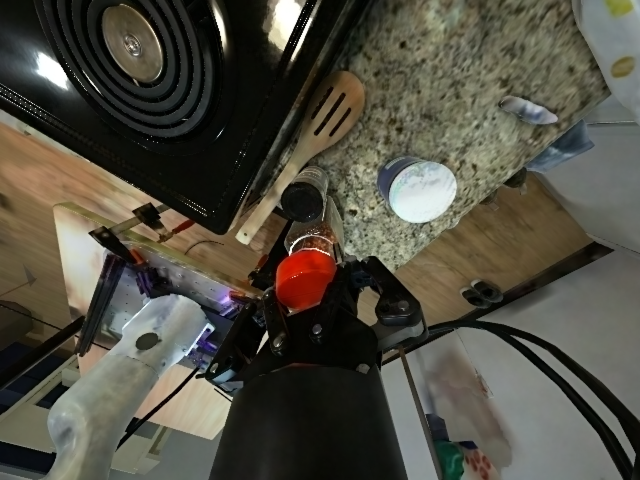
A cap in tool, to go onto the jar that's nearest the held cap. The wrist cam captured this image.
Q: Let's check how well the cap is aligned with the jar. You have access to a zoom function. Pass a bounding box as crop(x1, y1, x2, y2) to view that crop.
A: crop(270, 210, 380, 320)
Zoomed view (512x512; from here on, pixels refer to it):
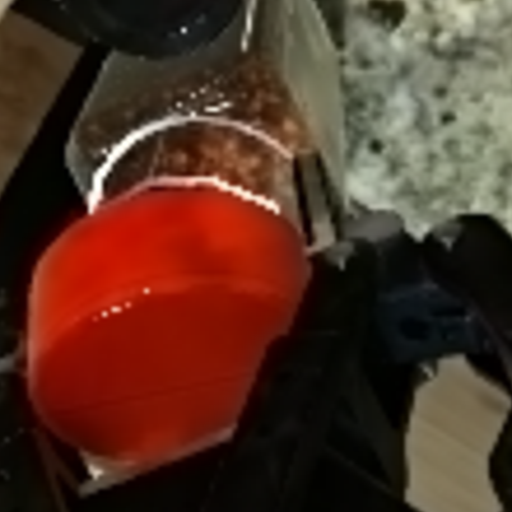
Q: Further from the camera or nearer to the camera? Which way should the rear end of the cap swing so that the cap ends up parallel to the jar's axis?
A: nearer
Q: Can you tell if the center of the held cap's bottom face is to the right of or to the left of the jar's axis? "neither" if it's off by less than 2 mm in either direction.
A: left
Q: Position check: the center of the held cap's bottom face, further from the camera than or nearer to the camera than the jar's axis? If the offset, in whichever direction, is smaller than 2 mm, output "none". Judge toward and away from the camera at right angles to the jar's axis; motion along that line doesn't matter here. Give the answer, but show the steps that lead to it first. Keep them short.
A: Leading end at (175, 291), jar at (193, 275)
Gap along the axis ≈ 11.5 mm
Pushed straight on, it lands at (182, 256)
Its miss has a component of 16.6 px nearer to the camera
Scale that way ≈ 3.76 px/mm
Offset = 16.6 / 3.76 = 4.4 mm
So: nearer
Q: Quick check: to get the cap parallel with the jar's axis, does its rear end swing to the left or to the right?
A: left
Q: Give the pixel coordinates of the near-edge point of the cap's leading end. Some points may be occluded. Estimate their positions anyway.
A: (201, 188)
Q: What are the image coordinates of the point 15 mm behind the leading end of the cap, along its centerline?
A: (182, 353)
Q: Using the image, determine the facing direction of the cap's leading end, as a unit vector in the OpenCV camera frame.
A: [-0.14, -0.65, 0.75]
